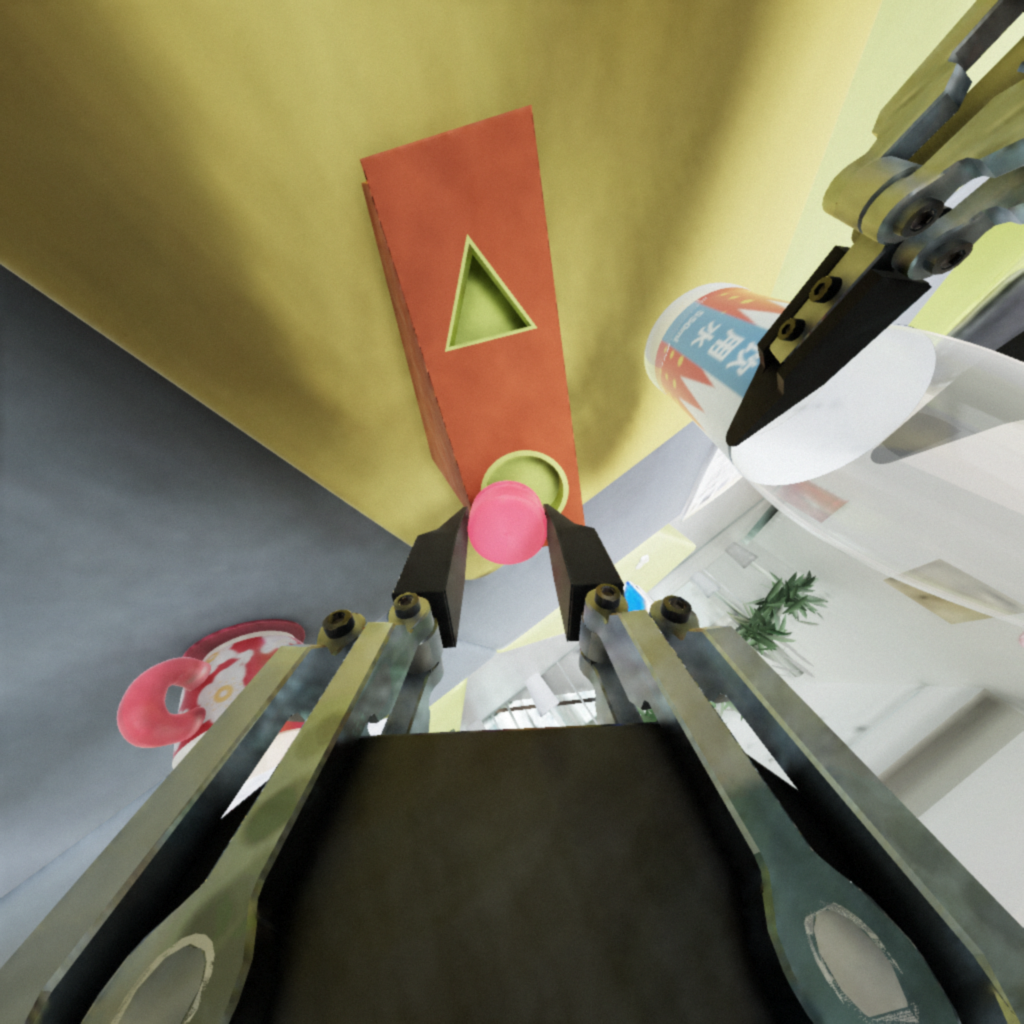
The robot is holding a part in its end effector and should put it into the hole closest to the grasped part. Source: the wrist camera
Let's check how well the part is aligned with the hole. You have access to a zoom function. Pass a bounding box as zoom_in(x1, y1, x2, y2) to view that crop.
zoom_in(400, 380, 620, 600)
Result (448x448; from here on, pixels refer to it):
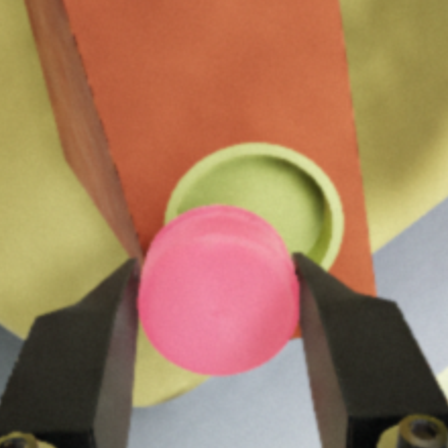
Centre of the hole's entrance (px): (253, 231)
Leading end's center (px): (218, 272)
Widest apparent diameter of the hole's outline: 158 px
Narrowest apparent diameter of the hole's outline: 144 px
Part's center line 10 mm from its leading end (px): (219, 294)
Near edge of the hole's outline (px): (248, 154)
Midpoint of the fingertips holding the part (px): (217, 267)
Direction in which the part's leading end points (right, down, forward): [-0.04, -0.44, 0.90]
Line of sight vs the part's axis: 27°
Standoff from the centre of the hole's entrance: 6.6 mm
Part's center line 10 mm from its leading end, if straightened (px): (218, 294)
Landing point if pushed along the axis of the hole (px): (217, 259)
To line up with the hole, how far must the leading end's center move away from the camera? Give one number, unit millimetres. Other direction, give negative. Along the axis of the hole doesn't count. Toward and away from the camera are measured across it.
-6.2
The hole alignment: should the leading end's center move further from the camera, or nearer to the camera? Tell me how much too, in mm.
6.2 mm nearer
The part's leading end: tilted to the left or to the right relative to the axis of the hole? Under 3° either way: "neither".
neither
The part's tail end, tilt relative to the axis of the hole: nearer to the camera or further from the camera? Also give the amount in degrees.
0°
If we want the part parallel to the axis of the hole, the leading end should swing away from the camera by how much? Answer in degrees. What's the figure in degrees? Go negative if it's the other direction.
0
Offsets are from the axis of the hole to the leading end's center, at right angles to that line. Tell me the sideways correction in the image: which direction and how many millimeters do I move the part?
Right, 8.7 mm
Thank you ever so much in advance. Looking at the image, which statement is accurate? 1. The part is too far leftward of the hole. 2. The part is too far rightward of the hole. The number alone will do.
1
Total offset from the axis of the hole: 10.6 mm
